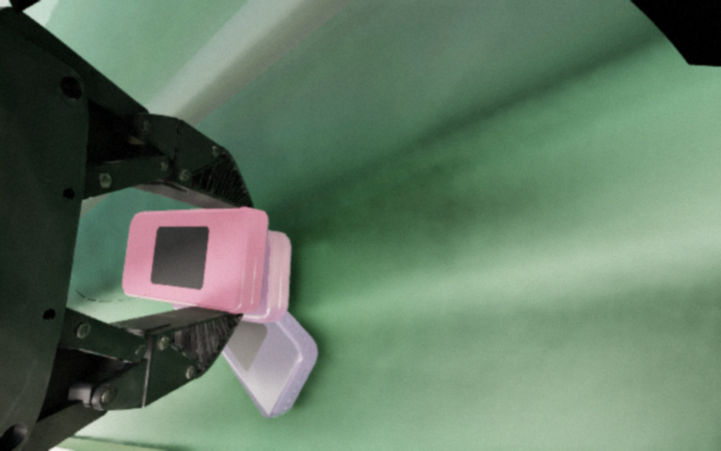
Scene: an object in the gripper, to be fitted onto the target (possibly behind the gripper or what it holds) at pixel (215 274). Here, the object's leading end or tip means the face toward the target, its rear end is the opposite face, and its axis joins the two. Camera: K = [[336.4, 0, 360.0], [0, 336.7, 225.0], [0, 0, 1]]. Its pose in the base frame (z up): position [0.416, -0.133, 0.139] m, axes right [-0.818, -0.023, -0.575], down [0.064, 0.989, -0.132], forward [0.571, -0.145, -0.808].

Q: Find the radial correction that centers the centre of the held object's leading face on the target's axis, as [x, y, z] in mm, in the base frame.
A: [8.0, 10.4, 0.0]

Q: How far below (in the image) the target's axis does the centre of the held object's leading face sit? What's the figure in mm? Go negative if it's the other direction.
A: -10.5

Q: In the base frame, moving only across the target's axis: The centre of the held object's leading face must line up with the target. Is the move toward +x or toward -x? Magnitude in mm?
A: +x, 8.0 mm

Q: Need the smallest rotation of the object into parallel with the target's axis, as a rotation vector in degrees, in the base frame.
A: [0, 7, 0]

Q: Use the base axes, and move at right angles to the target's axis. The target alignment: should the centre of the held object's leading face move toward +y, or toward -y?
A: +y

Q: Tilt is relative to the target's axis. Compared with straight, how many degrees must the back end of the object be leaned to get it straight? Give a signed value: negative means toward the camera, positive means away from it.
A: +7°

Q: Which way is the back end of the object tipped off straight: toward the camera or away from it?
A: The back end is tipped toward the camera.

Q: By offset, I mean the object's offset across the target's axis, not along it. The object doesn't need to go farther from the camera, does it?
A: Yes, it does.

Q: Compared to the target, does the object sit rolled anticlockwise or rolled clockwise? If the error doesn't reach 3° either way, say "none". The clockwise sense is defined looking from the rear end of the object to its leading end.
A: none

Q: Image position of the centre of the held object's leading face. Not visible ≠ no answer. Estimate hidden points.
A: x=202, y=257

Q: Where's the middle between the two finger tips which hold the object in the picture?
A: x=231, y=258

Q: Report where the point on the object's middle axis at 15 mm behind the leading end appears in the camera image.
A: x=178, y=256

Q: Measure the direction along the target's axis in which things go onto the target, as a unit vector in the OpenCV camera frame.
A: [0.57, 0.13, 0.81]

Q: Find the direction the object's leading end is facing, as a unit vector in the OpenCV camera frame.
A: [0.47, 0.13, 0.87]

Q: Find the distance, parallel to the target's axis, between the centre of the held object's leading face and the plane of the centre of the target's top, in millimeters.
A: 14.7 mm

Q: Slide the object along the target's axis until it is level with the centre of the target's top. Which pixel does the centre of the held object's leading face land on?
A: x=223, y=258

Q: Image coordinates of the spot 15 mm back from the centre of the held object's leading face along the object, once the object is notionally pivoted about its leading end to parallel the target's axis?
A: x=177, y=256
